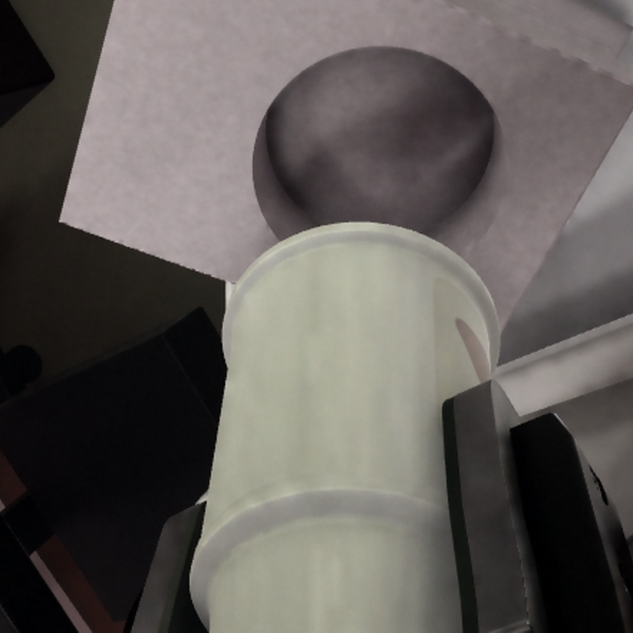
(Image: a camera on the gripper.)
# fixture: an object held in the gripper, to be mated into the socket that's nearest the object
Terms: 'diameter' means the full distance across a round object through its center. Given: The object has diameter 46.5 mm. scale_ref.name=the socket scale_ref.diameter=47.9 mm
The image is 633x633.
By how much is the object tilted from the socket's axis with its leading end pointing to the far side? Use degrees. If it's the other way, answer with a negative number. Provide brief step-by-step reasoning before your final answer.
Leading end at (360, 340)
50 mm back along its center line: (351, 593)
If it were straight, that would be at (352, 572)
The difference has a component of 22.1 px to the far side
At about 5.84 px/mm, that's 22.1 / 5.84 = 3.8 mm
Its back end leans asin(3.8 / 50) = 4° that way, so its leading end points to the near side
Answer: -4

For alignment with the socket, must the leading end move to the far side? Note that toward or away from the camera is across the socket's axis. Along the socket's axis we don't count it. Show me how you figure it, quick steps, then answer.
Leading end at (360, 340), socket at (379, 175)
Gap along the axis ≈ 28.0 mm
Pushed straight in, it lands at (363, 263)
Its miss has a component of 88.2 px to the far side
Scale that way ≈ 4.7 px/mm
Offset = 88.2 / 4.7 = 18.8 mm
Answer: No

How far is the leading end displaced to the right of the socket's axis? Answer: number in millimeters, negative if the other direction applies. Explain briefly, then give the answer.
Leading end at (360, 340), socket at (379, 175)
Gap along the axis ≈ 28.0 mm
Pushed straight in, it lands at (363, 263)
Its miss has a component of 14.0 px left
Scale that way ≈ 5.17 px/mm
Offset = 14.0 / 5.17 = 2.7 mm
Answer: -2.7

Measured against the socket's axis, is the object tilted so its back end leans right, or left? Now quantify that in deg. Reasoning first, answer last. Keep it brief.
Leading end at (360, 340)
50 mm back along its center line: (351, 593)
If it were straight, that would be at (352, 572)
The difference has a component of 1.2 px left
At about 8.39 px/mm, that's 1.2 / 8.39 = 0.1 mm
Its back end leans asin(0.1 / 50) = 0° that way
Answer: 0°
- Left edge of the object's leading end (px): (224, 336)
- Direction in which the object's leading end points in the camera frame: [0.04, -0.56, 0.83]
